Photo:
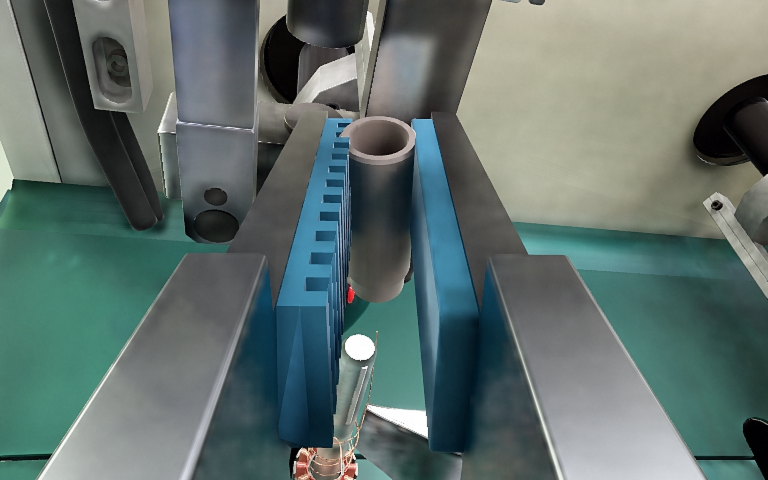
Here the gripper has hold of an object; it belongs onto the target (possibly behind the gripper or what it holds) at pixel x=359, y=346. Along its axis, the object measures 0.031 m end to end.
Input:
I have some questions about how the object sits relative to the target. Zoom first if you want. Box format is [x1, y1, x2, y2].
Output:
[230, 180, 490, 440]
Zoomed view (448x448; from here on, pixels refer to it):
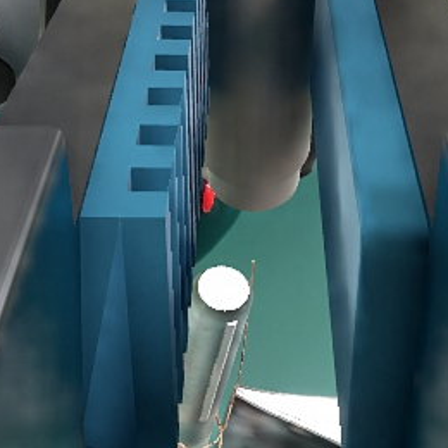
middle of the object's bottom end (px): [253, 175]
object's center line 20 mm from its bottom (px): [255, 26]
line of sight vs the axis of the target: 35°
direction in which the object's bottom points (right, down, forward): [-0.01, 0.70, 0.71]
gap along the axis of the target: 20.7 mm
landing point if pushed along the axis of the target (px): [222, 289]
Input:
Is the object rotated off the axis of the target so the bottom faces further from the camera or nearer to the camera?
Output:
further
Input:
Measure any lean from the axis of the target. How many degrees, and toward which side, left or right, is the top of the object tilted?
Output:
9 degrees, left
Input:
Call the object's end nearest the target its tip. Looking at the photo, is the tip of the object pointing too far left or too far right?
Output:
It's pointing too far right.
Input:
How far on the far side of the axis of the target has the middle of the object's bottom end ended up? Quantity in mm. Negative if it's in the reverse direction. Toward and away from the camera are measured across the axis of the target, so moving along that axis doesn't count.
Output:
-0.3
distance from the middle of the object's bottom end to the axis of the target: 0.3 mm
